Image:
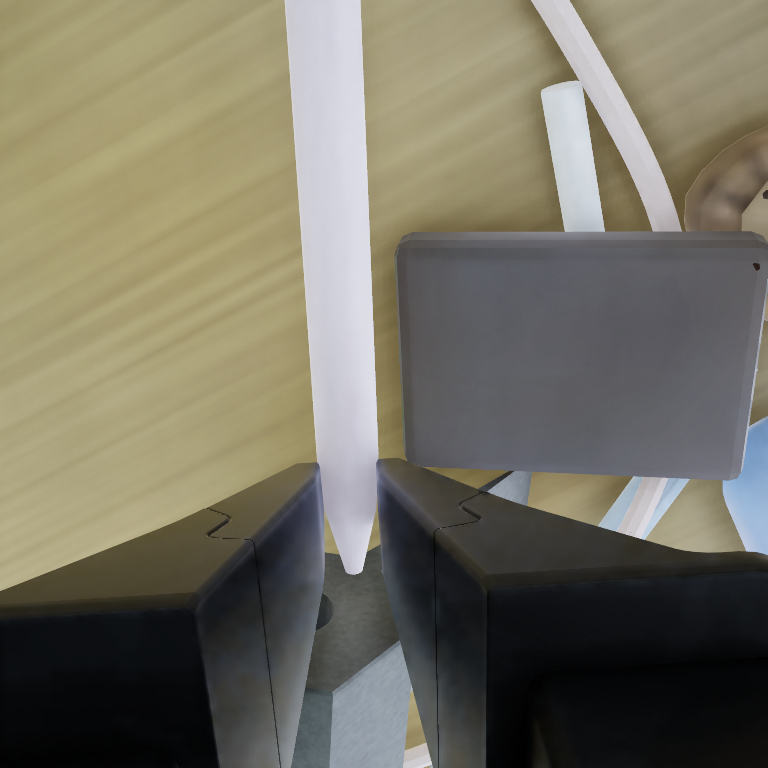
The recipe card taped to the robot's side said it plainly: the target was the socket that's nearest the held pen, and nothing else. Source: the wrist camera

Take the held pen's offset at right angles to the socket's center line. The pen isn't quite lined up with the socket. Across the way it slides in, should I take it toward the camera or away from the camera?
toward

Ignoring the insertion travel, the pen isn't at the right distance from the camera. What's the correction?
Bring it closer to the camera.
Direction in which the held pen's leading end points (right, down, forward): [0.03, 0.92, 0.39]

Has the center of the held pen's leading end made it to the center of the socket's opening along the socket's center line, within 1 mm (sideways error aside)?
No

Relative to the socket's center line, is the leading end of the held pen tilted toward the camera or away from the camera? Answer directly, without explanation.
Toward

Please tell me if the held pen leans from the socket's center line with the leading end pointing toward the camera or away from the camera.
Toward
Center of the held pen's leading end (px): (353, 569)
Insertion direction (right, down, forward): [-0.06, 0.91, 0.42]

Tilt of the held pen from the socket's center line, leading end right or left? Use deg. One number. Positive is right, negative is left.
+5

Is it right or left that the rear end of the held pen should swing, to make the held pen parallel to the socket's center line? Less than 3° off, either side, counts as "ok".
Right
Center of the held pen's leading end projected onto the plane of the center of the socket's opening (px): (351, 608)
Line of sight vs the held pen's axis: 55°
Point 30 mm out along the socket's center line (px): (302, 460)
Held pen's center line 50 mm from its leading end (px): (339, 290)
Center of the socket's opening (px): (298, 609)
